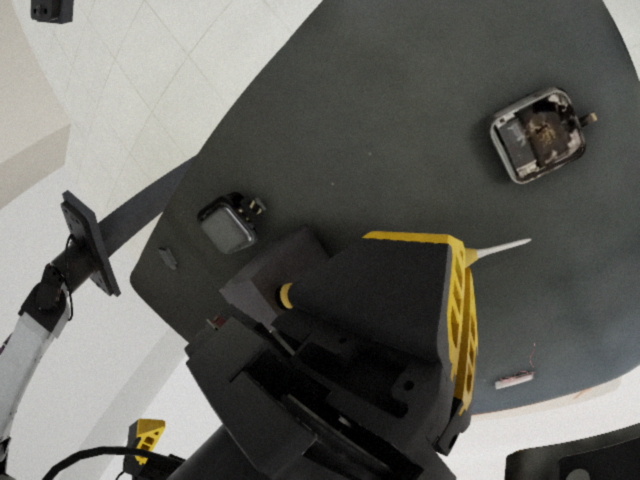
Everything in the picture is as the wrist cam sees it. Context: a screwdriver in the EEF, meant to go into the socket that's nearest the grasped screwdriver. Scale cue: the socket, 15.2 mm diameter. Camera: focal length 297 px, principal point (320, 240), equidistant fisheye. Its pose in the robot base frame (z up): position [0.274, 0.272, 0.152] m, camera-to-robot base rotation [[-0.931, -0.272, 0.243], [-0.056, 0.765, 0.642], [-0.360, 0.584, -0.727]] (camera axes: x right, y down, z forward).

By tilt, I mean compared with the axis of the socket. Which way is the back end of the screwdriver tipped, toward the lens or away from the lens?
Away from the lens
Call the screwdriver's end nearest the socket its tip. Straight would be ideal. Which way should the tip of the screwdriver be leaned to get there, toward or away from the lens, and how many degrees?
Away from the lens, 9°
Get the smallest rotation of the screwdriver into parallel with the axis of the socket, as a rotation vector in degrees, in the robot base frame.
[-3, 4, 8]
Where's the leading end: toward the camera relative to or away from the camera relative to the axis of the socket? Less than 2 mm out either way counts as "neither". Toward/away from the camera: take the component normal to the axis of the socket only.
Toward
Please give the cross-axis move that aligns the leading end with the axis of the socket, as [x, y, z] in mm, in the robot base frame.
[-1.3, 1.5, -1.9]
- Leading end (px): (286, 296)
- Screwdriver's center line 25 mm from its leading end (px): (324, 289)
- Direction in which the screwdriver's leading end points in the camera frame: [-0.83, 0.25, 0.49]
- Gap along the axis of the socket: 5 mm
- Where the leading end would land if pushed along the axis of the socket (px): (281, 297)
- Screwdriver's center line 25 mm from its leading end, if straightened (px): (319, 287)
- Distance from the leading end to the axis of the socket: 3 mm
